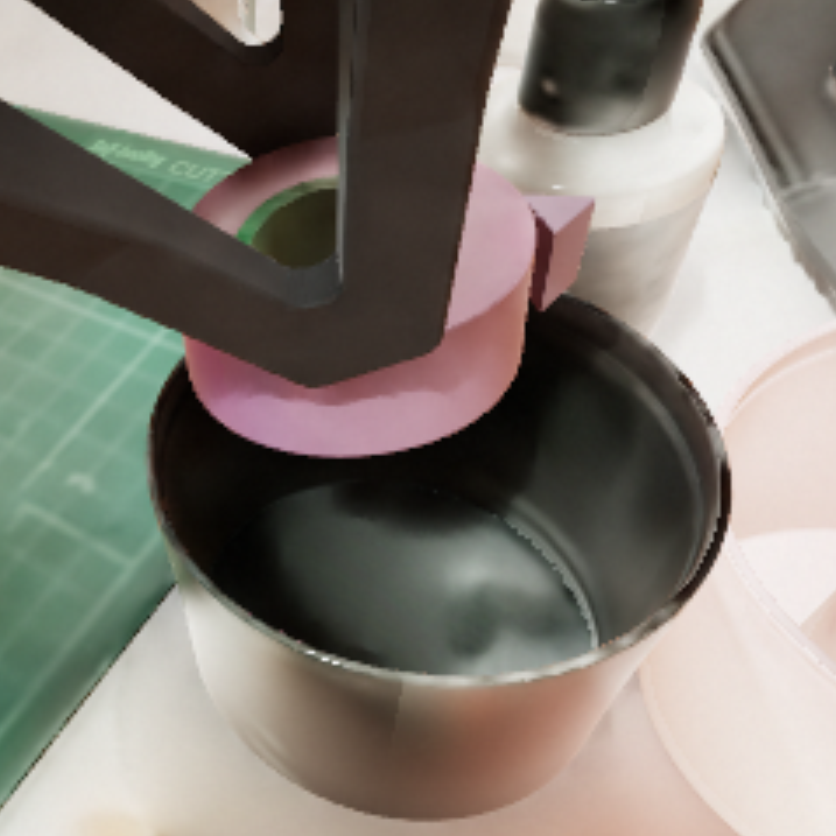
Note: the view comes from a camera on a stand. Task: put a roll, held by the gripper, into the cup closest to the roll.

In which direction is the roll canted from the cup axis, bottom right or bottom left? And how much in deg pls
2° right

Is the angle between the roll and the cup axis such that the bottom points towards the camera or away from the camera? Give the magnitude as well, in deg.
1° towards

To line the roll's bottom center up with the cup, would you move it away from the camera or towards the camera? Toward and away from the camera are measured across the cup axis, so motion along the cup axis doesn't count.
towards

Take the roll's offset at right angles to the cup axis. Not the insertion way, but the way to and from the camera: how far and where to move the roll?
15 mm closer to the camera

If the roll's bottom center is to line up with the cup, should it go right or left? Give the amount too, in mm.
9 mm right

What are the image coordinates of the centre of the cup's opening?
(406, 438)

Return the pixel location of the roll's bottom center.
(341, 338)

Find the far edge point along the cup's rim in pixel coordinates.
(415, 266)

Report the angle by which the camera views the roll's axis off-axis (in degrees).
44

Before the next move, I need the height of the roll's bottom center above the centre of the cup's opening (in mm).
1

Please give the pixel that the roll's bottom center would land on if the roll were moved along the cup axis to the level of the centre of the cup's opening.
(341, 345)
